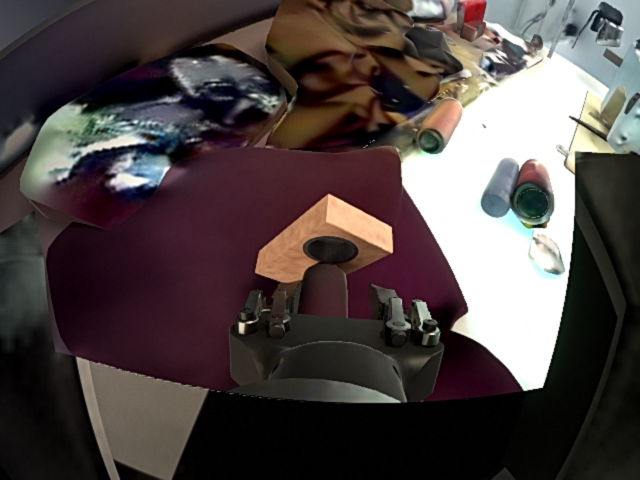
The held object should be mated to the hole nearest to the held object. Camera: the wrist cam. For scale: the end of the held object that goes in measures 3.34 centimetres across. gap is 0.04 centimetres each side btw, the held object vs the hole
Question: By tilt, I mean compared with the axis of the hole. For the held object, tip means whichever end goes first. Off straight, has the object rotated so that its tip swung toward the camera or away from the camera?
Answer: Away from the camera
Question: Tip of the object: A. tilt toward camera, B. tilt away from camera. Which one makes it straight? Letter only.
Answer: A
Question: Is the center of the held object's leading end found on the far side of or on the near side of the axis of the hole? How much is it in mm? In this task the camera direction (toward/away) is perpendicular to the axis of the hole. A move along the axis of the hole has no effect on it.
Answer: 16 mm to the far side
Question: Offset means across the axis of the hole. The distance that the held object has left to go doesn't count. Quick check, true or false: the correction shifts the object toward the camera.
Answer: True
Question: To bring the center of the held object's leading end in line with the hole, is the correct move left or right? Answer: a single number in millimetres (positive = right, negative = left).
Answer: 2
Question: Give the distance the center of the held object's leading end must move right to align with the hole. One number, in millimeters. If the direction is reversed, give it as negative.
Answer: 2
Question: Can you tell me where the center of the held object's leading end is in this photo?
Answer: [325, 268]
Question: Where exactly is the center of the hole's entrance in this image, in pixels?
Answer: [330, 250]
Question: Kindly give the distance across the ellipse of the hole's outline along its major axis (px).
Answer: 46
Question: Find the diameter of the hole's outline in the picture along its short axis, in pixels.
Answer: 23
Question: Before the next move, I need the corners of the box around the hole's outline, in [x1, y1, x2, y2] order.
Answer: [307, 238, 353, 261]
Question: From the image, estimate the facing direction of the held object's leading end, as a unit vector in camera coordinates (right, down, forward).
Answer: [0.08, -0.72, 0.69]
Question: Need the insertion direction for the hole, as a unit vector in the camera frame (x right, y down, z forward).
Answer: [0.08, -0.85, 0.51]
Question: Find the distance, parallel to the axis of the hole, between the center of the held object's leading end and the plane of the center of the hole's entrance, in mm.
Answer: 7 mm
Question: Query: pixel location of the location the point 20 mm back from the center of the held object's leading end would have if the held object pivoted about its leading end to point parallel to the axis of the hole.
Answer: [323, 292]
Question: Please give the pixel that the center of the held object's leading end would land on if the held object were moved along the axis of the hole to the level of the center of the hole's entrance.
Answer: [326, 260]
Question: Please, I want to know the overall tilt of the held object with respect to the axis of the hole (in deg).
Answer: 12.8
